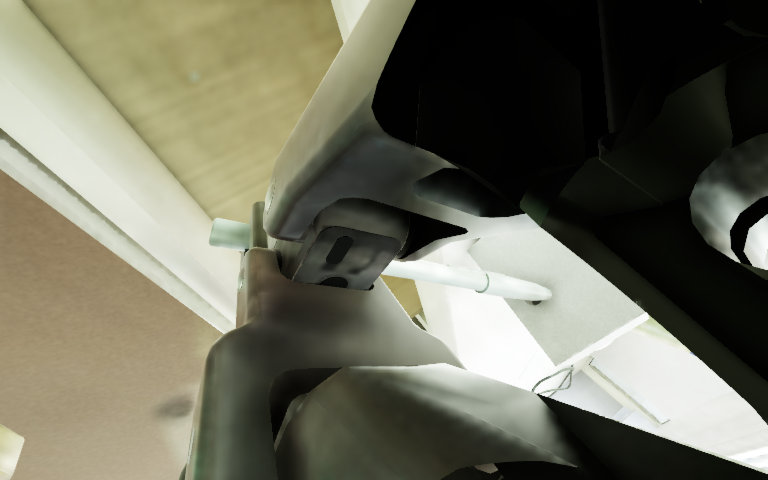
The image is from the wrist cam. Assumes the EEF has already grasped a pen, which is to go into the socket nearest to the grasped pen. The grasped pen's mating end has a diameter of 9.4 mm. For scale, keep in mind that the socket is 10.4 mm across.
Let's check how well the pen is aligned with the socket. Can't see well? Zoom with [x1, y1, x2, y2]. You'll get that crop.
[480, 250, 580, 350]
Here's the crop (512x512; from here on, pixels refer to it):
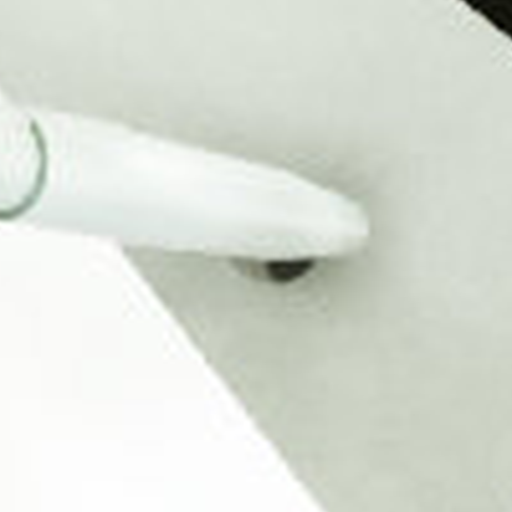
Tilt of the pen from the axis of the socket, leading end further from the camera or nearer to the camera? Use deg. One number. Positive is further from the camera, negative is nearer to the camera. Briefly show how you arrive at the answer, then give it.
If it were straight, the pen would be seen about 16° from end-on
It's seen about 32° from end-on
Its tail end leans 32 - 16 = 16° further from the camera, so its leading end points nearer to the camera
Answer: -16
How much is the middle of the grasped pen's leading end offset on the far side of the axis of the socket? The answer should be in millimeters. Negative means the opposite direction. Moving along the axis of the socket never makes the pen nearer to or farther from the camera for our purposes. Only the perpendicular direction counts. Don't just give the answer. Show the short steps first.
Leading end at (339, 226), socket at (269, 235)
Gap along the axis ≈ 1.9 mm
Pushed straight in, it lands at (344, 229)
Its miss has a component of 64.8 px nearer to the camera
Scale that way ≈ 10.23 px/mm
Offset = 64.8 / 10.23 = 6.3 mm
Answer: -6.3
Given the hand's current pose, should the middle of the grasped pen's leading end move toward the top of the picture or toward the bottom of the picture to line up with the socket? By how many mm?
4.0 mm down
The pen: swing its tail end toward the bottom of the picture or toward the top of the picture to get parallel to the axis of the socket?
Up
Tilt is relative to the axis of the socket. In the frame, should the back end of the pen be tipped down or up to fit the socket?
up
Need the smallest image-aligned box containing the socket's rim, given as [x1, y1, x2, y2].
[218, 188, 321, 284]
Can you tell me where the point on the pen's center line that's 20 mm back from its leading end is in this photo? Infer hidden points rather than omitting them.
(218, 204)
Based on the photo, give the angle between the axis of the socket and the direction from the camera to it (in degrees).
17
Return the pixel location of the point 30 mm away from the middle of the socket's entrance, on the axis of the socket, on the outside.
(171, 193)
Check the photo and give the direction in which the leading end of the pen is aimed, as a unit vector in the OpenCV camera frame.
[0.86, 0.20, 0.47]
